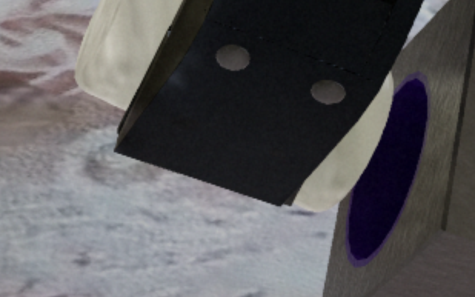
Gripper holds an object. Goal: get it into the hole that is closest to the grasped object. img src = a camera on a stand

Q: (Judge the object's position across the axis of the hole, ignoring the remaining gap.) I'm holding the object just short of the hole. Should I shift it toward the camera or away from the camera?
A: I should shift it toward the camera.

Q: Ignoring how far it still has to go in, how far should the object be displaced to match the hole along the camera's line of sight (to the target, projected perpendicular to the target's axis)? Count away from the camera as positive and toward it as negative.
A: -8.6 mm

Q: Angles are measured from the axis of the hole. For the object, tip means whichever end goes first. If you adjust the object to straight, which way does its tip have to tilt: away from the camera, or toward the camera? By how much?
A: Toward the camera, 2 degrees

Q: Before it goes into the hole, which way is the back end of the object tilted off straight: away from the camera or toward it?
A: The back end is tilted 2° toward the camera.

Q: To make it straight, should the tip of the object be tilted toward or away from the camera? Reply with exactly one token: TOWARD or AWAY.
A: TOWARD

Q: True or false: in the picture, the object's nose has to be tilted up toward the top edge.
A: True

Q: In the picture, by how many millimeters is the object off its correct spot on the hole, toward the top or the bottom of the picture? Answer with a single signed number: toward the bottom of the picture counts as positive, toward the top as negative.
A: -2.7 mm

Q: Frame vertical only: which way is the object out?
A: Toward the top
